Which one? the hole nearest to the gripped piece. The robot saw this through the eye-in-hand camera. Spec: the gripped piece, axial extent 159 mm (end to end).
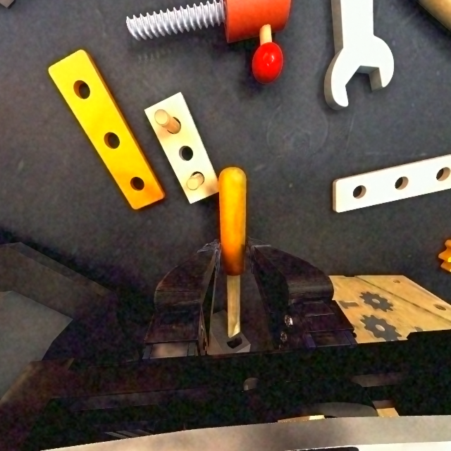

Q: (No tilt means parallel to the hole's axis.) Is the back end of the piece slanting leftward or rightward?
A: It slants leftward.
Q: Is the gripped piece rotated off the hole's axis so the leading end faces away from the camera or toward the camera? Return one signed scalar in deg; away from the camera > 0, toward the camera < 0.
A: +1.3
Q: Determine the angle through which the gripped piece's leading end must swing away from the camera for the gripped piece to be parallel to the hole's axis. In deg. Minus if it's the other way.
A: -1.3
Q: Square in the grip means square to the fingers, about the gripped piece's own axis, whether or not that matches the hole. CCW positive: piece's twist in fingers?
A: +30.9°
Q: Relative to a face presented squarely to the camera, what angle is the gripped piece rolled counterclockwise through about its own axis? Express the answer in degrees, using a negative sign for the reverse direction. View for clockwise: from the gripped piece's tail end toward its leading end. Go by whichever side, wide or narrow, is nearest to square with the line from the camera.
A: +35.4
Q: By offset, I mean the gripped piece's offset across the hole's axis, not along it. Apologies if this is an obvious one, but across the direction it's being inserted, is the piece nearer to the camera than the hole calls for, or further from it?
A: further
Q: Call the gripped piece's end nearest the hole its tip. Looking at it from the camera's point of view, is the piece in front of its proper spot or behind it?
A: behind
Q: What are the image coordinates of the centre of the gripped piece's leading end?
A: (234, 334)
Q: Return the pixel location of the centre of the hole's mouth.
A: (234, 341)
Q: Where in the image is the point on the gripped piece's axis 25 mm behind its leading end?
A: (233, 315)
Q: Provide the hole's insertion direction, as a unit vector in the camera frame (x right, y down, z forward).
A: [-0.08, 0.94, 0.34]
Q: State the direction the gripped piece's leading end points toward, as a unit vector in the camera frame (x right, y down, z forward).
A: [0.02, 0.94, 0.35]
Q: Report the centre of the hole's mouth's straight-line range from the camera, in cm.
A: 20.5 cm
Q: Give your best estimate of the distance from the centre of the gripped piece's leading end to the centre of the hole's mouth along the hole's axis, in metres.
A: 0.001 m
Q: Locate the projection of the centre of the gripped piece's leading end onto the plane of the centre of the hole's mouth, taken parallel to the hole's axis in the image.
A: (234, 334)
